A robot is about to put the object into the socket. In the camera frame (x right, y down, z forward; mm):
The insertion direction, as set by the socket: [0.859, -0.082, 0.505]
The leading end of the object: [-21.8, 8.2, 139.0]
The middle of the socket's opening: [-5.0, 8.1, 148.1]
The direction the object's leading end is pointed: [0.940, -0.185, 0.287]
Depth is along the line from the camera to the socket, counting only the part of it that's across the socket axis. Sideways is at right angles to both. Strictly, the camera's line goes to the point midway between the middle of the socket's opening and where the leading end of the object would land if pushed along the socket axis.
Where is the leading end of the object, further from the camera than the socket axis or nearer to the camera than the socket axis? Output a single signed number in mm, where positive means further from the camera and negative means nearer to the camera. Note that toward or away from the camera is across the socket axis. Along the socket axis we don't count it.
0.4

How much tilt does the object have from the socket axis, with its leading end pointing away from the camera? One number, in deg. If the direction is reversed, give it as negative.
-14

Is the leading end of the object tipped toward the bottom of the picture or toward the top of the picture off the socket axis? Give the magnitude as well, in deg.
Up, 5 deg

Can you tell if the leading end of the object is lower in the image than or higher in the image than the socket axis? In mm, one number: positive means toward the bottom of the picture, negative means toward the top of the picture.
-1.6
